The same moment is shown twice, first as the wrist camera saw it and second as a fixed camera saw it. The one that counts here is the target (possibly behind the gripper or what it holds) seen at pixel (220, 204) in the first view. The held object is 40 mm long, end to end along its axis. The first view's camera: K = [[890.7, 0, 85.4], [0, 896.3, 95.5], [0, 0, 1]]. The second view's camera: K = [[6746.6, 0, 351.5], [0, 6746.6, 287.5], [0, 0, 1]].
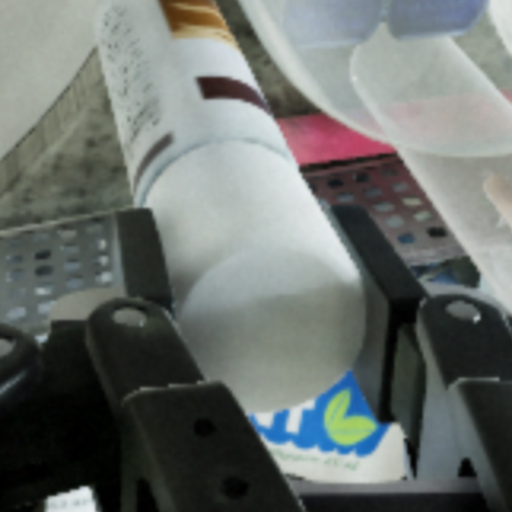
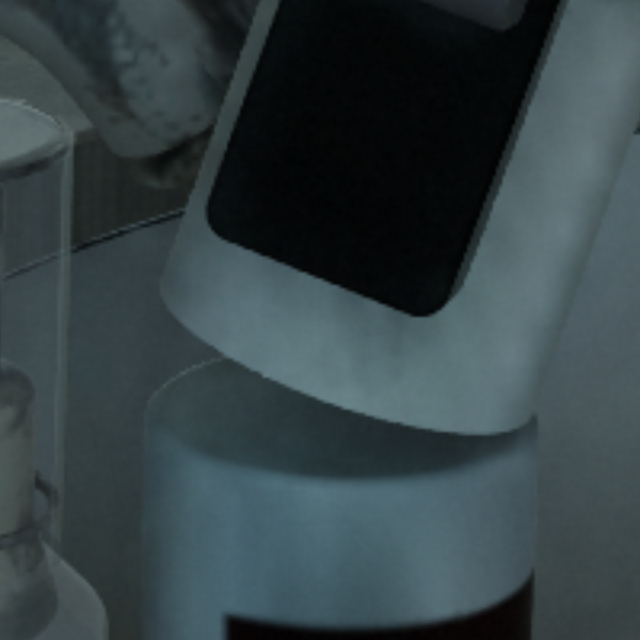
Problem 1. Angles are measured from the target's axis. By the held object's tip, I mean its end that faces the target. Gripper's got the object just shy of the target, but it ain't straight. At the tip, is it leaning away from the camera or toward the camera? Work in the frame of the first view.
Away
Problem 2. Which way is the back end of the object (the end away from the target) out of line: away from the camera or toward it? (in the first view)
Toward it
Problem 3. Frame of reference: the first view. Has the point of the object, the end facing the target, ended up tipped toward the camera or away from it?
Away from it
